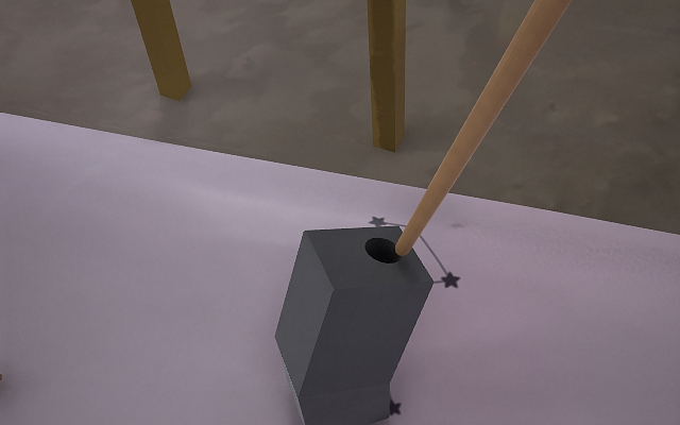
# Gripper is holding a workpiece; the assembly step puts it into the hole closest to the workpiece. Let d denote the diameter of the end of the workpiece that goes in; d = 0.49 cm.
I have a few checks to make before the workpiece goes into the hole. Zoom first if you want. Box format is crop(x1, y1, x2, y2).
crop(340, 150, 490, 300)
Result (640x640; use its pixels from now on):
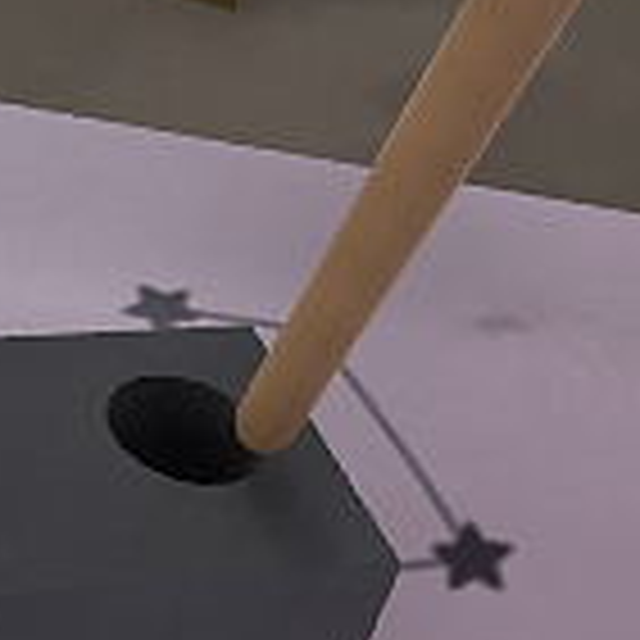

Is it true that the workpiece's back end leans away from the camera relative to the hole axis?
No

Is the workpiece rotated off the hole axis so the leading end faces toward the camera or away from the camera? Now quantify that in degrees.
Away, 7 degrees

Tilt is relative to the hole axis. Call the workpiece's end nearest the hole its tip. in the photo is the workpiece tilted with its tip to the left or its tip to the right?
left

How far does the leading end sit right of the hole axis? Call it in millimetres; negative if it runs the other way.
4

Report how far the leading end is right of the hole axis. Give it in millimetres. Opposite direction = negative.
4
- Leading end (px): (257, 435)
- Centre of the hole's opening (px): (185, 429)
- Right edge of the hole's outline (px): (263, 459)
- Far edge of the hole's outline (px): (203, 383)
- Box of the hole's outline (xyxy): [106, 375, 263, 485]
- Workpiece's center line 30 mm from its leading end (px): (462, 98)
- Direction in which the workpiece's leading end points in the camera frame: [-0.32, 0.66, 0.68]
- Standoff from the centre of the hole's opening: 2 mm
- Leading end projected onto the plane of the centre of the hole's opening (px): (249, 457)
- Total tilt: 10 degrees
